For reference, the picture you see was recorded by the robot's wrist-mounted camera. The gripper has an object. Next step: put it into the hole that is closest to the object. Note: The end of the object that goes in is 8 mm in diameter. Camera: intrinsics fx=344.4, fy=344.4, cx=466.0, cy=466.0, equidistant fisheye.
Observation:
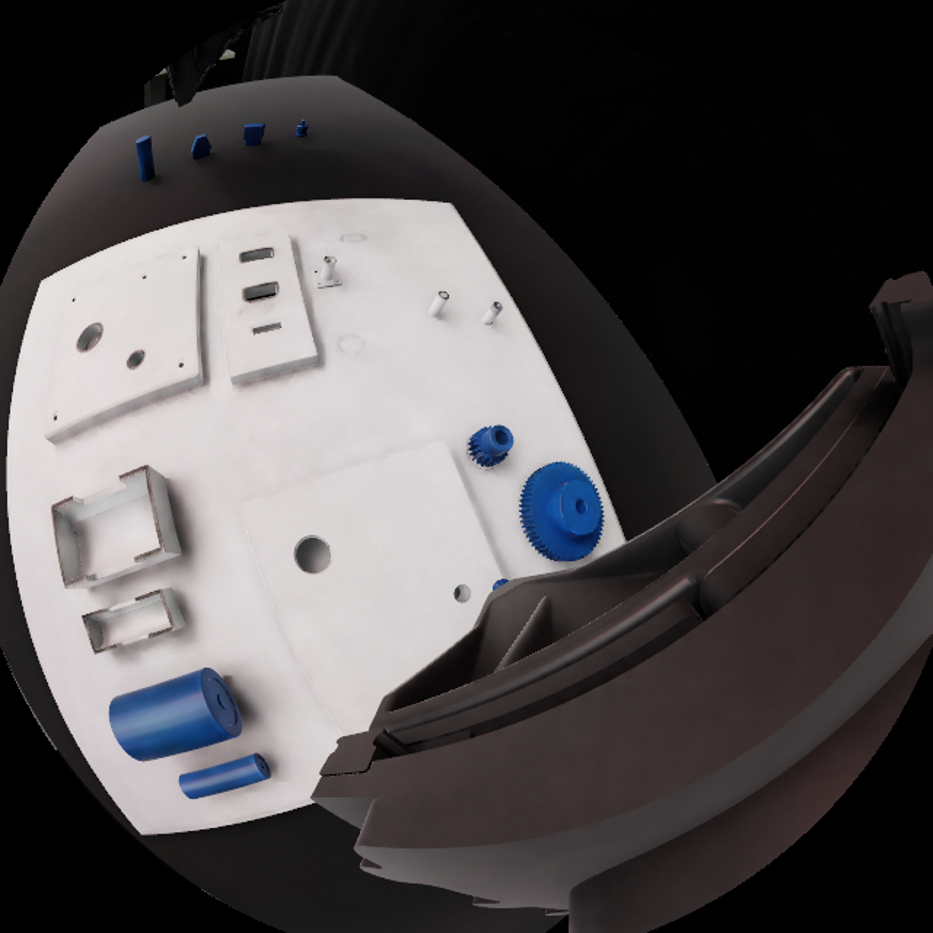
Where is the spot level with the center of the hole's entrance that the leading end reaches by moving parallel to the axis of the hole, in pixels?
(472,585)
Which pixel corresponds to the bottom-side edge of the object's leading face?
(500,596)
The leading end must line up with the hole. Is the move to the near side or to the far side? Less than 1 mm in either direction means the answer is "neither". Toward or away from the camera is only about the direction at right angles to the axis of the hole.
near side
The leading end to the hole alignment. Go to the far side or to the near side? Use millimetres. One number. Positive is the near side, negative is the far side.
4.6
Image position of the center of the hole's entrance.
(462,593)
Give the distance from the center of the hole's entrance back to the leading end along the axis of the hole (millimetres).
28.2 mm
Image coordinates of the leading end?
(502,587)
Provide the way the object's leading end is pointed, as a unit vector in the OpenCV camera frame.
[-0.14, 0.04, 0.99]
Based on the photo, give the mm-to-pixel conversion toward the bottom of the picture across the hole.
2.0
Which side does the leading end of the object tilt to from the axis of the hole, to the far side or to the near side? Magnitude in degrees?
Can't tell exactly from this view: somewhere between 3° to the near side and 46° to the far side. A closer look or another angle would help.
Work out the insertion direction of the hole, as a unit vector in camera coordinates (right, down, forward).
[-0.41, 0.27, 0.87]
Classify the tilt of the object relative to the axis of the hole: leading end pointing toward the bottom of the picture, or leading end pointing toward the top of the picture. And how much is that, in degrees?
Can't tell exactly from this view: somewhere between 49° up and 1° down. I'd look again from closer, or from another side.
